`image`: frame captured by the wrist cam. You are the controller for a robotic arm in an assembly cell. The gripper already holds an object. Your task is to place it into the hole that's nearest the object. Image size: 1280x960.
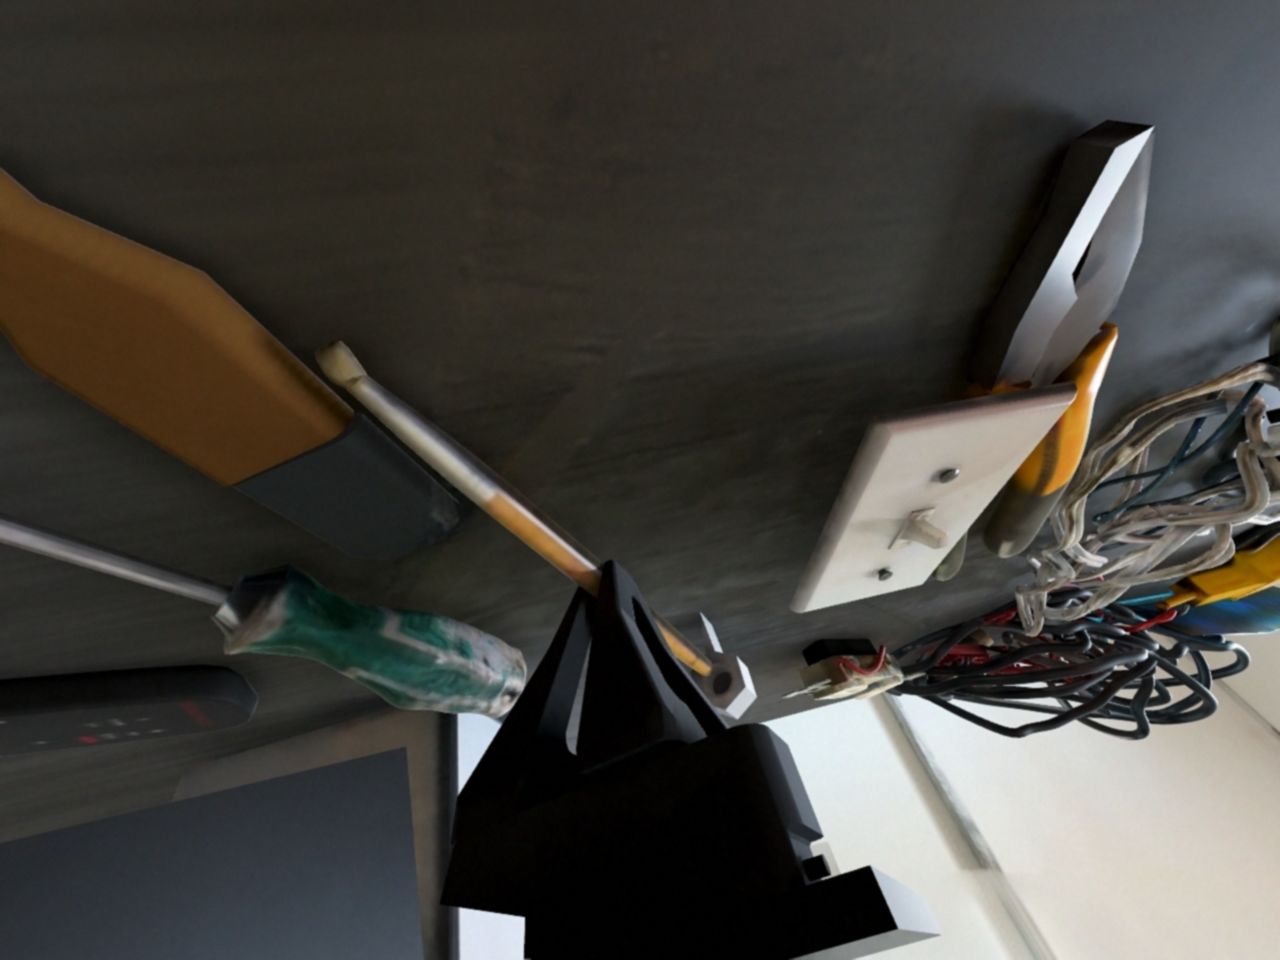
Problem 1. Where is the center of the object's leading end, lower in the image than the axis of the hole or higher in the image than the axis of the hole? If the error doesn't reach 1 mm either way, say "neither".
Higher
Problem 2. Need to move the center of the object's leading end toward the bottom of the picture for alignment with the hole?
Yes
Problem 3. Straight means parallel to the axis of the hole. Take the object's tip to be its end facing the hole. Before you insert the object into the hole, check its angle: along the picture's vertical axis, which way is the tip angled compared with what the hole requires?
Down
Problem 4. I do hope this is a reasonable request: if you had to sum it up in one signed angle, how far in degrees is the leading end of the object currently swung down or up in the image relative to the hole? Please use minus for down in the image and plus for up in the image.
-4°
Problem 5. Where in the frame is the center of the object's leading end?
[707, 669]
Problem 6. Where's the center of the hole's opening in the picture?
[717, 678]
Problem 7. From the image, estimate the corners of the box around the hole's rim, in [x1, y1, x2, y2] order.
[703, 663, 731, 694]
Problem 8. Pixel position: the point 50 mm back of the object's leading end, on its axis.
[660, 630]
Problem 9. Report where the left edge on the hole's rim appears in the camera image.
[703, 680]
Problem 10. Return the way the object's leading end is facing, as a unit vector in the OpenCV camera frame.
[0.50, 0.60, 0.62]
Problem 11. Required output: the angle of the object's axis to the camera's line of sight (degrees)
29°
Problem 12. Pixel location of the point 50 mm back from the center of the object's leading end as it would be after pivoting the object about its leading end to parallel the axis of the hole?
[670, 637]
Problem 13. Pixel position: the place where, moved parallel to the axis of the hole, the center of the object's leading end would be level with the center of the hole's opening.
[708, 670]
